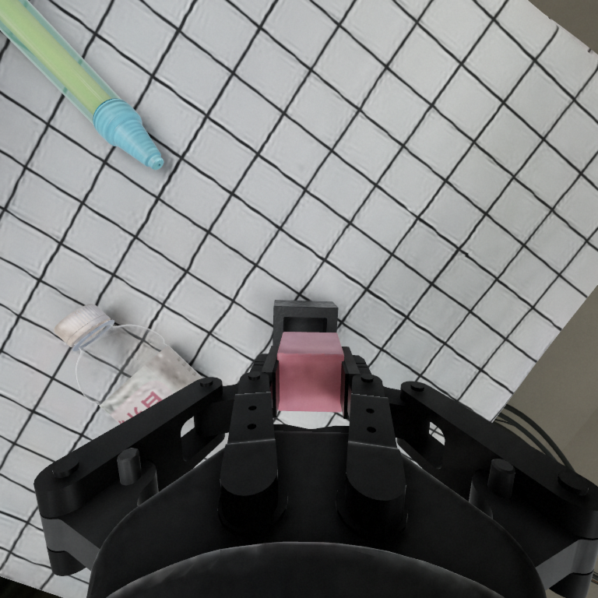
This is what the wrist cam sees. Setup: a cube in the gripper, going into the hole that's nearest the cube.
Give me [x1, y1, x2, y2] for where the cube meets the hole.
[240, 260, 400, 420]
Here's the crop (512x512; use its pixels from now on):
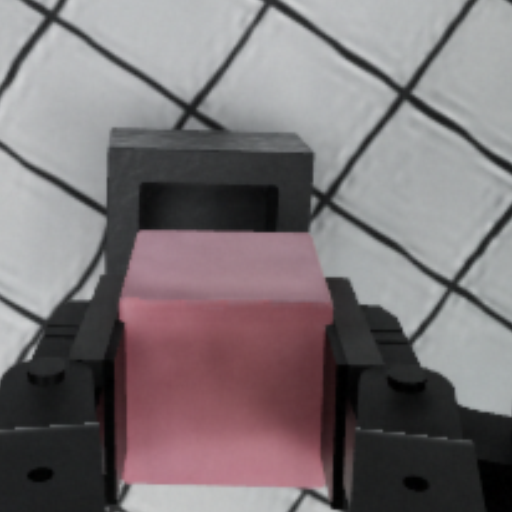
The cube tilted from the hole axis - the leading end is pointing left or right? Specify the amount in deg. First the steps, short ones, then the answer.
Leading end at (223, 309)
30 mm back along its center line: (224, 388)
If it were straight, that would be at (241, 382)
The difference has a component of 18.2 px left
At about 6.32 px/mm, that's 18.2 / 6.32 = 2.9 mm
Its tail end leans asin(2.9 / 30) = 6° that way, so its leading end points right
So: 6° right
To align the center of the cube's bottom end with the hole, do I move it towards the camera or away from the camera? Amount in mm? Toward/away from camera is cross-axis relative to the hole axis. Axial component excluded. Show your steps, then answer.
Leading end at (223, 309), hole at (206, 249)
Gap along the axis ≈ 59.6 mm
Pushed straight in, it lands at (201, 220)
Its miss has a component of 29.8 px towards the camera
Scale that way ≈ 3.73 px/mm
Offset = 29.8 / 3.73 = 8.0 mm
So: 8.0 mm away
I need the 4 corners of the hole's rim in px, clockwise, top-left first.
(139, 182), (279, 185), (271, 314), (135, 312)
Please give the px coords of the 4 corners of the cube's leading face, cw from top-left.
(137, 228), (312, 231), (306, 388), (138, 384)
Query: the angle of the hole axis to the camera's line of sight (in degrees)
19
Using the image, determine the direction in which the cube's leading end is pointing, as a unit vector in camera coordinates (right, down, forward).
[0.03, -0.21, 0.98]
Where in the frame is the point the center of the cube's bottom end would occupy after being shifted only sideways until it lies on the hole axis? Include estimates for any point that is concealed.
(230, 348)
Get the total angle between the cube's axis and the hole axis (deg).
6
